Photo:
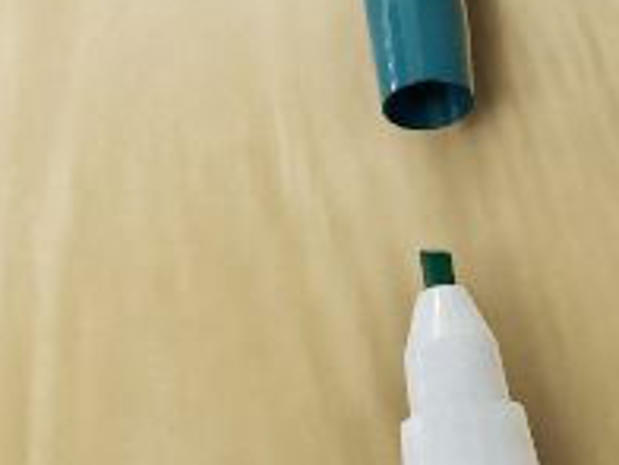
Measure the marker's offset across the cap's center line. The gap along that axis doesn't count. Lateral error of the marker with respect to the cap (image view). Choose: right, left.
Left
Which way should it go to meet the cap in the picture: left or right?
Right
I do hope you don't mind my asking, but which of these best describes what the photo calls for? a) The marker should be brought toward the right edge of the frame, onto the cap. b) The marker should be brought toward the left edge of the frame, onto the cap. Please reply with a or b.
a
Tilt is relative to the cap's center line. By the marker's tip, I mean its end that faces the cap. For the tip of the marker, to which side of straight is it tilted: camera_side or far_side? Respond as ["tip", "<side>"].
["tip", "camera_side"]
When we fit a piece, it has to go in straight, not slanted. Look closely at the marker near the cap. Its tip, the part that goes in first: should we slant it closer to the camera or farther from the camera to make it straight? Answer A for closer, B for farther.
B
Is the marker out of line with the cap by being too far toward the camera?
Yes
